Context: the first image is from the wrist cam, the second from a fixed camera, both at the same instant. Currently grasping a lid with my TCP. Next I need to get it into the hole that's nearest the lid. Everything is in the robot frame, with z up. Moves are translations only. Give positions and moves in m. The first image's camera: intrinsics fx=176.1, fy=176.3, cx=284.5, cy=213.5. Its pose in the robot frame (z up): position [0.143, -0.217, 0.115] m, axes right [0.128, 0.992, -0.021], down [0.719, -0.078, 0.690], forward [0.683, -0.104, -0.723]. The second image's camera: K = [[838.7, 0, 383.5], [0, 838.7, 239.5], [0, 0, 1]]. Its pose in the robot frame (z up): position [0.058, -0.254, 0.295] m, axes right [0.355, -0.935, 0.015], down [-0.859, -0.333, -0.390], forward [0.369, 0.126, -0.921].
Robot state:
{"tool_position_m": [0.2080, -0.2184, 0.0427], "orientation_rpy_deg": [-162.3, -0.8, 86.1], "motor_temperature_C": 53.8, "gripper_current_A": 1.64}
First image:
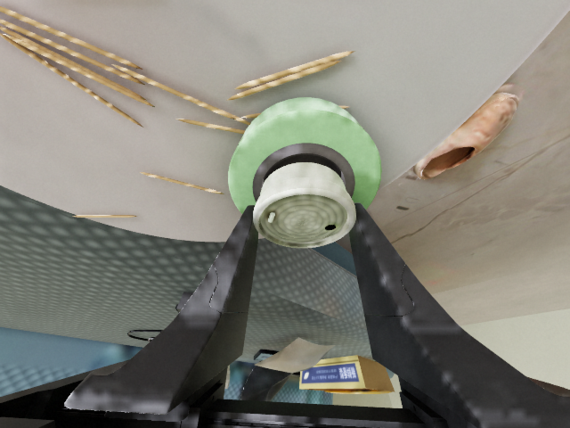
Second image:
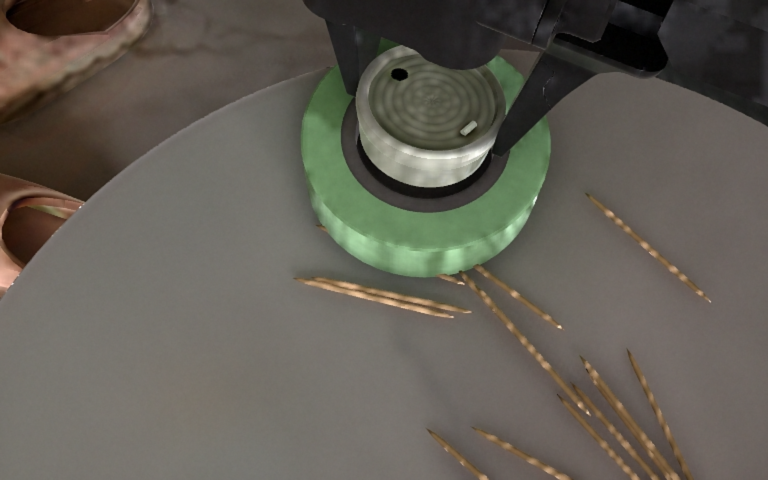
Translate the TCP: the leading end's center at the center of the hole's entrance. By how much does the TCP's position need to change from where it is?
[0.0045, 0.0006, -0.0092]

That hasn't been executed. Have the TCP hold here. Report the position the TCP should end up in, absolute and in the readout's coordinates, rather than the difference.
[0.2080, -0.2184, 0.0427]
